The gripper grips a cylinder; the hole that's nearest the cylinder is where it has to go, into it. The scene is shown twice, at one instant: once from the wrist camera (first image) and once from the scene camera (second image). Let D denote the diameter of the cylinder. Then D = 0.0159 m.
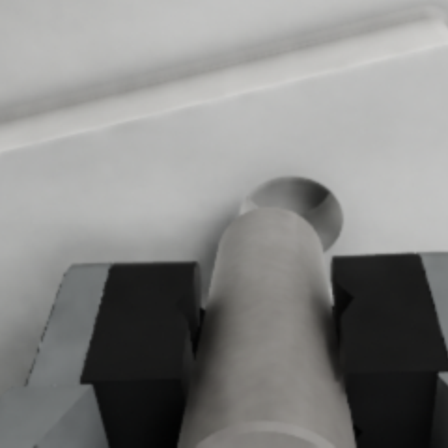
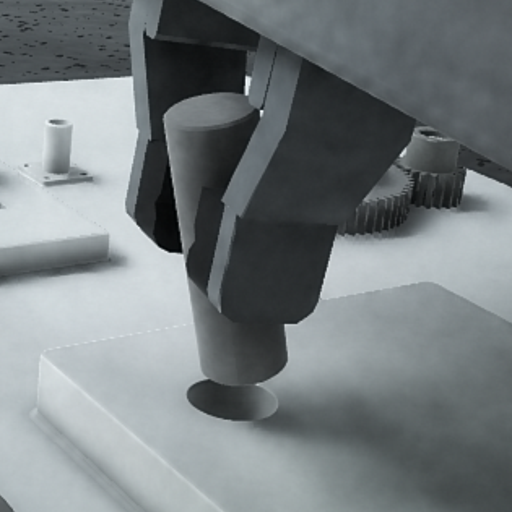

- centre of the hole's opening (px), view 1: [290, 221]
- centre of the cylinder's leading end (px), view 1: [270, 256]
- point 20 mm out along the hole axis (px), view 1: [295, 309]
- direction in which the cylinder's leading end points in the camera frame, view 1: [0.02, -0.15, 0.99]
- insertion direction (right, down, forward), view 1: [0.01, -0.40, 0.92]
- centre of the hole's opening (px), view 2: [232, 398]
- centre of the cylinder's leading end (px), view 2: [244, 363]
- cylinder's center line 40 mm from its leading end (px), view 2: [217, 161]
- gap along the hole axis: 8.9 mm
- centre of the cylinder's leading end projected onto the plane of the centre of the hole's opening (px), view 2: [238, 407]
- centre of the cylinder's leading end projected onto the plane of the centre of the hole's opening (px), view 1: [269, 221]

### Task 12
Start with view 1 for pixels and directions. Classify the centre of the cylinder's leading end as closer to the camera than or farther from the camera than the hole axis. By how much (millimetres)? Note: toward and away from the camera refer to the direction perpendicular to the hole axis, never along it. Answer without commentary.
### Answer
closer, 0.2 mm

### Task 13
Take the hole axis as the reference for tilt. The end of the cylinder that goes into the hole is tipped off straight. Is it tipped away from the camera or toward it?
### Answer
away

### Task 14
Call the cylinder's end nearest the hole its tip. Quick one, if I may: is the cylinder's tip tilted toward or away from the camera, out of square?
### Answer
Away

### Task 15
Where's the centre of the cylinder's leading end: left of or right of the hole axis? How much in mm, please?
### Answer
left, 3.4 mm

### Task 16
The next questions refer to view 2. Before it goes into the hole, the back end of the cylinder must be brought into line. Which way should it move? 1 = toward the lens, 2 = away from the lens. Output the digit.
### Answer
2

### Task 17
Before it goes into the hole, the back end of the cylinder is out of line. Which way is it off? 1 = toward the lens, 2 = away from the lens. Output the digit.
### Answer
1
